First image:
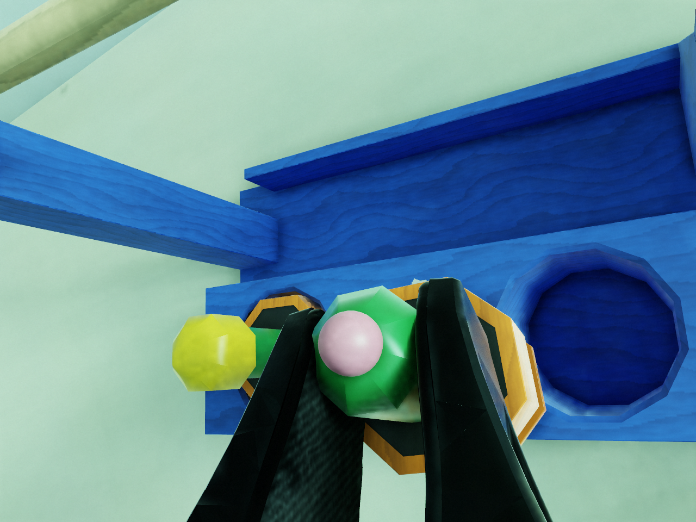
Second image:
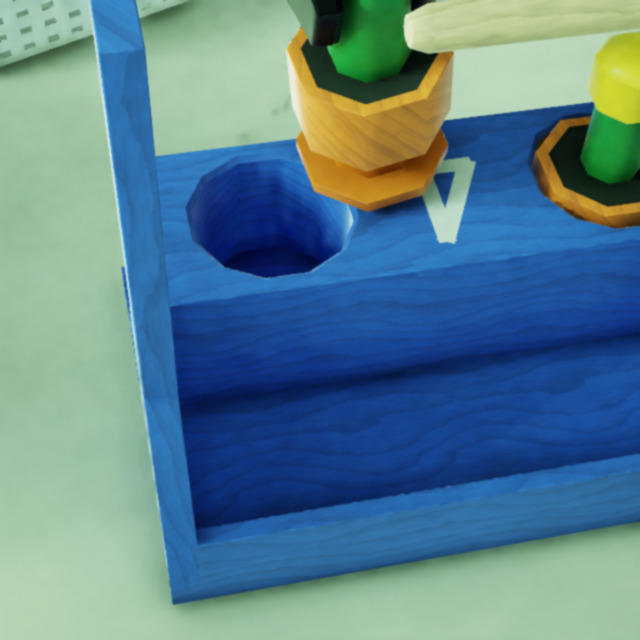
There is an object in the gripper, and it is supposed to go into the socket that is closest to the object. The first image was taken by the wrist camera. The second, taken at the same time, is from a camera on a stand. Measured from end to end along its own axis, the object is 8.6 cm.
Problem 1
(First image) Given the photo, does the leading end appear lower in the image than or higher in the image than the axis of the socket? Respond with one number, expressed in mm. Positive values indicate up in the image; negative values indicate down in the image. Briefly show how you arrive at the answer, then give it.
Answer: Leading end at (466, 389), socket at (582, 331)
Gap along the axis ≈ 5.3 mm
Pushed straight in, it lands at (472, 388)
Its miss has a component of 57.3 px down in the image
Scale that way ≈ 3.66 px/mm
Offset = 57.3 / 3.66 = 15.7 mm
=> -15.7

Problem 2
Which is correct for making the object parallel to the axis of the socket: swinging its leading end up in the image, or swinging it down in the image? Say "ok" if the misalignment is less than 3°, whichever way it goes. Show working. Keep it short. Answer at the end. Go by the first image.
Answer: Leading end at (466, 389)
50 mm back along its center line: (412, 367)
If it were straight, that would be at (388, 401)
The difference has a component of 33.8 px up in the image
At about 5.06 px/mm, that's 33.8 / 5.06 = 6.7 mm
Its rear end leans asin(6.7 / 50) = 8° that way, so its leading end points down in the image
=> Up

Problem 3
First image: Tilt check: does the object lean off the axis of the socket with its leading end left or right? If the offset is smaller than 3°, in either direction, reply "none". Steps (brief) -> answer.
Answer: Leading end at (466, 389)
50 mm back along its center line: (412, 367)
If it were straight, that would be at (388, 401)
The difference has a component of 23.1 px right
At about 4.5 px/mm, that's 23.1 / 4.5 = 5.1 mm
Its rear end leans asin(5.1 / 50) = 6° that way, so its leading end points left
=> Left

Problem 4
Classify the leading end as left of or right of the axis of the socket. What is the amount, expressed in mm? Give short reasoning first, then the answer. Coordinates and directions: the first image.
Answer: Leading end at (466, 389), socket at (582, 331)
Gap along the axis ≈ 5.3 mm
Pushed straight in, it lands at (472, 388)
Its miss has a component of 113.2 px left
Scale that way ≈ 3.68 px/mm
Offset = 113.2 / 3.68 = 30.8 mm
=> 30.8 mm left
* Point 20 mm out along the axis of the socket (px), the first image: (570, 327)
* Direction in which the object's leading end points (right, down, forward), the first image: [0.41, 0.29, 0.87]
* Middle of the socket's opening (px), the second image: (272, 212)
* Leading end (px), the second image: (371, 149)
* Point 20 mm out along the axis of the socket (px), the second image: (272, 160)
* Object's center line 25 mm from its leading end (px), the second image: (370, 93)
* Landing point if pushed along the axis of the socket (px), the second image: (370, 163)

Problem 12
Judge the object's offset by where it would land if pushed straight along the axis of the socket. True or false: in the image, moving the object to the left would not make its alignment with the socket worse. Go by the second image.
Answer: True

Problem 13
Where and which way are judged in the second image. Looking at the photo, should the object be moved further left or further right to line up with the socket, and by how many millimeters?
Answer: Further left, 27.2 mm

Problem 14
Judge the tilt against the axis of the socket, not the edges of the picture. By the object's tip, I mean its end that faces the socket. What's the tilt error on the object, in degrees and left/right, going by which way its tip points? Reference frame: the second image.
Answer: 4° right

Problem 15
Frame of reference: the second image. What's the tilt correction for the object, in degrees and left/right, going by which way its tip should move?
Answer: 4° left
